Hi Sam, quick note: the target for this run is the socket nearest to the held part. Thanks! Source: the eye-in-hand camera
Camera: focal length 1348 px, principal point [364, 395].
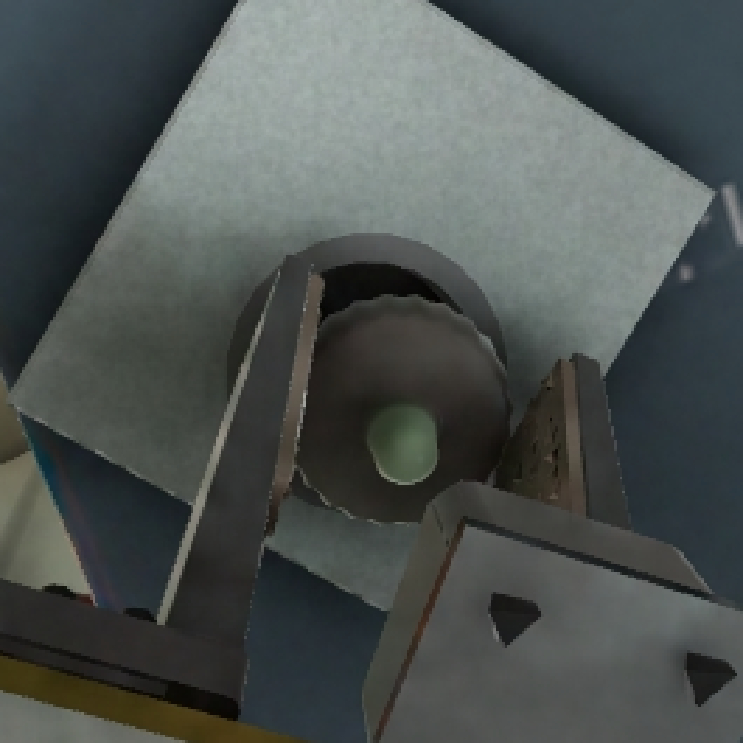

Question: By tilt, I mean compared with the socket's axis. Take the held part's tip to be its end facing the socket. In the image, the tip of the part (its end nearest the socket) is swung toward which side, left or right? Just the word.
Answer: right
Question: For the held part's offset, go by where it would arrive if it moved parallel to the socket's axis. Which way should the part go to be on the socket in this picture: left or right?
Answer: left
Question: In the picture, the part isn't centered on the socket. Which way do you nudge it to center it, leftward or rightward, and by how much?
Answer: Leftward, 3.4 mm
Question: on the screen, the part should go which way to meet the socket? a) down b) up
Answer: b
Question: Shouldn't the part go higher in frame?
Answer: Yes
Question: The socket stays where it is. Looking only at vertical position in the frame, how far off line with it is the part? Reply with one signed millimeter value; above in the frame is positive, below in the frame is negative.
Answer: -3.6 mm
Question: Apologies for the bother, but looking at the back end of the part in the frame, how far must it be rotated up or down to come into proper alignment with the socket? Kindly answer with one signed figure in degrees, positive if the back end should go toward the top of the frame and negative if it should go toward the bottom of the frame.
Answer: +11°
